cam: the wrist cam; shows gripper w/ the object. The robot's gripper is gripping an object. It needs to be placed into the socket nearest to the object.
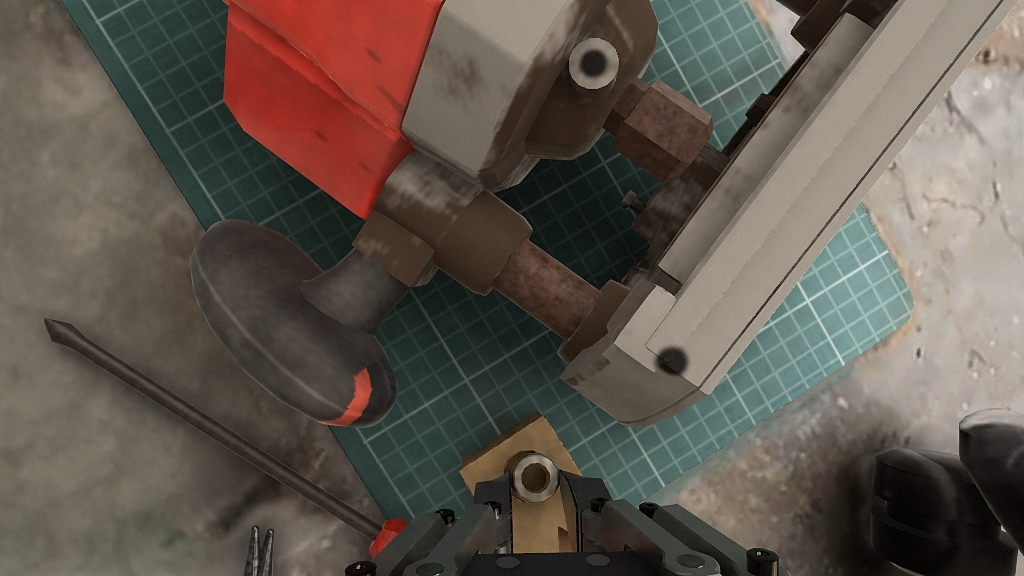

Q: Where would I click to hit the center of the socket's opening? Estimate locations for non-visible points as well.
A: [527, 475]
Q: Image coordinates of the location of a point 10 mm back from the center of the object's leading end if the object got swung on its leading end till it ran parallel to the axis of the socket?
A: [533, 477]
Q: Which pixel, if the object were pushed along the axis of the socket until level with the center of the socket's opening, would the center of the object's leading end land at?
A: [534, 478]
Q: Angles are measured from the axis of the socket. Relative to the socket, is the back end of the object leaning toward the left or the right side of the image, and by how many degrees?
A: Toward the right side, 5 degrees
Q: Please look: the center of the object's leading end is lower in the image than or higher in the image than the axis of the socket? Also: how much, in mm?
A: 0.9 mm lower
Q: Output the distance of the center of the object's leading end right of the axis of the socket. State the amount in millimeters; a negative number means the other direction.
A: 3.0
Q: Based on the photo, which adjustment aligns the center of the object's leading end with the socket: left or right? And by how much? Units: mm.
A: 3.0 mm left
